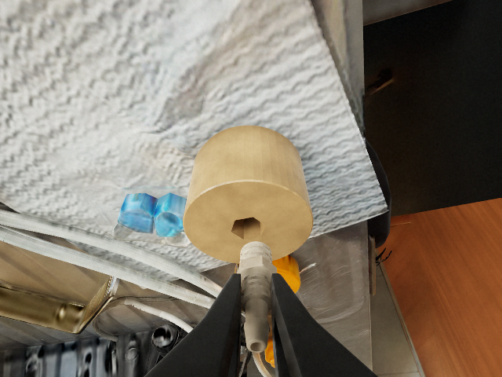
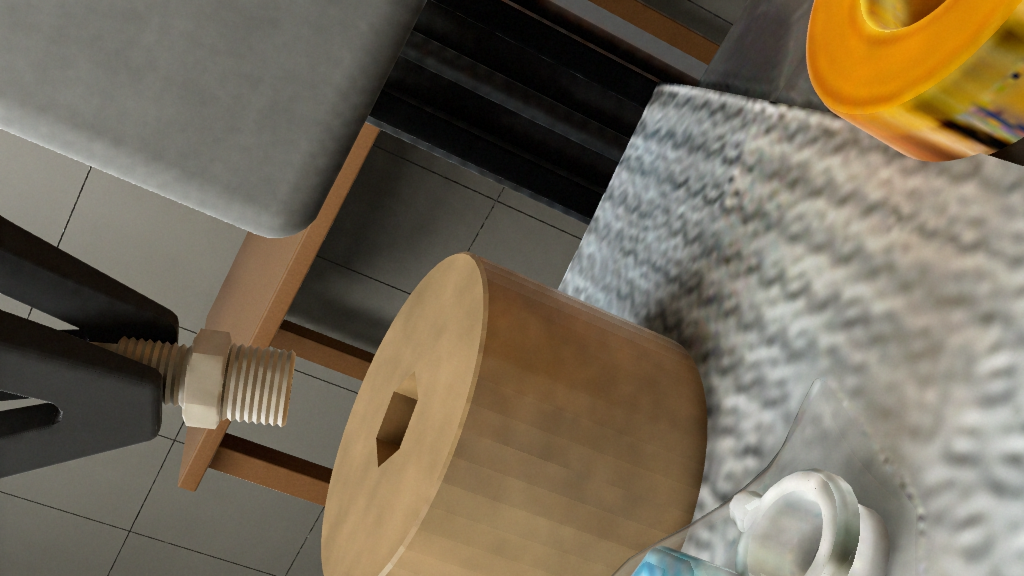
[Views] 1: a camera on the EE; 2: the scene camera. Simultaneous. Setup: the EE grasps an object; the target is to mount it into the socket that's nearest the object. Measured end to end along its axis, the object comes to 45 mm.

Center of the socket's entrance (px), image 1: (248, 228)
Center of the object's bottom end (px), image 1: (255, 253)
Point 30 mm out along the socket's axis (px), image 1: (248, 285)
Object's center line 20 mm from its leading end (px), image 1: (256, 287)
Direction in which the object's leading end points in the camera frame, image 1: [0.01, -0.43, 0.90]
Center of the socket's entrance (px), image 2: (396, 418)
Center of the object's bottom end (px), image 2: (290, 389)
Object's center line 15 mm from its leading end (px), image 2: (201, 377)
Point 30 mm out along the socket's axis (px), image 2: (231, 358)
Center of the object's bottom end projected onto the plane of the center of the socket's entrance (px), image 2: (384, 423)
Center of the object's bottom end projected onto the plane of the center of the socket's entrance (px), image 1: (255, 221)
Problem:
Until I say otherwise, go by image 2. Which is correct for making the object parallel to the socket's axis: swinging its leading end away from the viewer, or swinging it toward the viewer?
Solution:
Away
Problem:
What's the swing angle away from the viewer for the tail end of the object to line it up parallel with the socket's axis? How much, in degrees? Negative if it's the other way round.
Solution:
-12
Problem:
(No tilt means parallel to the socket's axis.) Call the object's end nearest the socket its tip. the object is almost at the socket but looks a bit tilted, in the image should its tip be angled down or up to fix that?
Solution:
its tip should be angled down.
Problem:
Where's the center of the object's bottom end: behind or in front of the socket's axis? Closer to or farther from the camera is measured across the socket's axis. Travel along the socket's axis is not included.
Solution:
Behind
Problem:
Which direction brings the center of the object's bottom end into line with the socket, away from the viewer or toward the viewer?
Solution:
Toward
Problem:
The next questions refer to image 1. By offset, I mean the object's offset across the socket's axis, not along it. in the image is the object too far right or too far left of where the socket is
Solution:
too far right
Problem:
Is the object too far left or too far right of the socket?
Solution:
right
